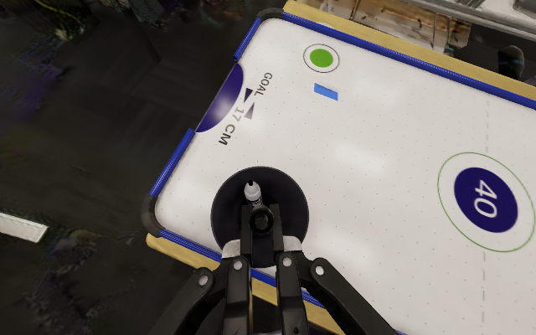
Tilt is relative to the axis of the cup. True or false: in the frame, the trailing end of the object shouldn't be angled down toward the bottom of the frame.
True
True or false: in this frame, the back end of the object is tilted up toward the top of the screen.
False
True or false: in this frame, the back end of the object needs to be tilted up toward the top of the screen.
True
